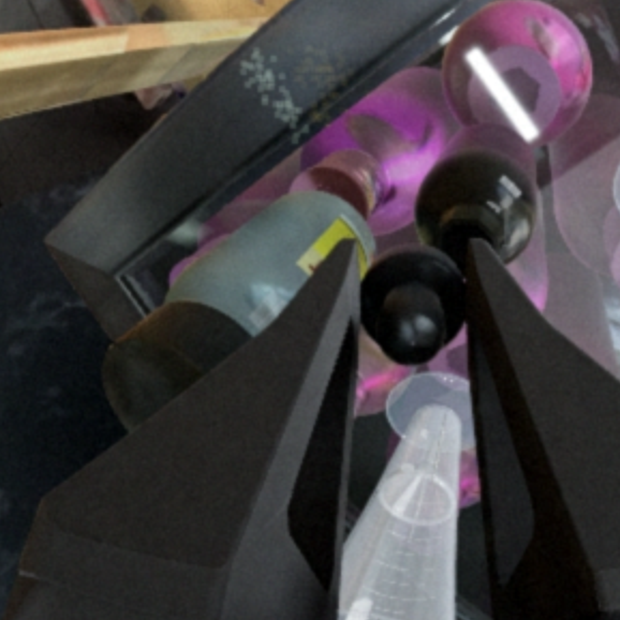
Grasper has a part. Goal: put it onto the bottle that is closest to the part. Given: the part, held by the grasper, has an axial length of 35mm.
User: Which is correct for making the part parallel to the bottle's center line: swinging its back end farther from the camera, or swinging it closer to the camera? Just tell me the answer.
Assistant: farther

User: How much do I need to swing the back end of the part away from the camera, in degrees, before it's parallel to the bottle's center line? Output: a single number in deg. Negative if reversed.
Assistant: +17

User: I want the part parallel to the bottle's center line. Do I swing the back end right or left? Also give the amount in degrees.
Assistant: left, 5°

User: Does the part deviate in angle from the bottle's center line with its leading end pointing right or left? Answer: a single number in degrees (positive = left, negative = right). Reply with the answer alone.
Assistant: +5

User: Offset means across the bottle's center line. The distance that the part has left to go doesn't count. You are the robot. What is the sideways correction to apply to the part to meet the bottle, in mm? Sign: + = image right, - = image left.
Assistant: +7.7 mm

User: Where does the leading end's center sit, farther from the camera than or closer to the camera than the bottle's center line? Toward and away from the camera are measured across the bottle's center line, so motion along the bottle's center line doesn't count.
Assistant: farther

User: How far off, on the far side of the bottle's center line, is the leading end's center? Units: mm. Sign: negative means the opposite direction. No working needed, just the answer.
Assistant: +4.7

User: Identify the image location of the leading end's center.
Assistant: (413, 291)

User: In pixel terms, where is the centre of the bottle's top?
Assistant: (464, 249)

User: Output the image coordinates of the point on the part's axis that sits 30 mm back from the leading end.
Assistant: (410, 333)

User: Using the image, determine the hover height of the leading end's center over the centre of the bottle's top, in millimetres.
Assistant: 19.9 mm

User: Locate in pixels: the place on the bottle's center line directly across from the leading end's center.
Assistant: (454, 286)

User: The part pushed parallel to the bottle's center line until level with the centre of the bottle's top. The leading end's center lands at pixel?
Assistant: (429, 255)

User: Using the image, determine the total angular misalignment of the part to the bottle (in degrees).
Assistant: 18°
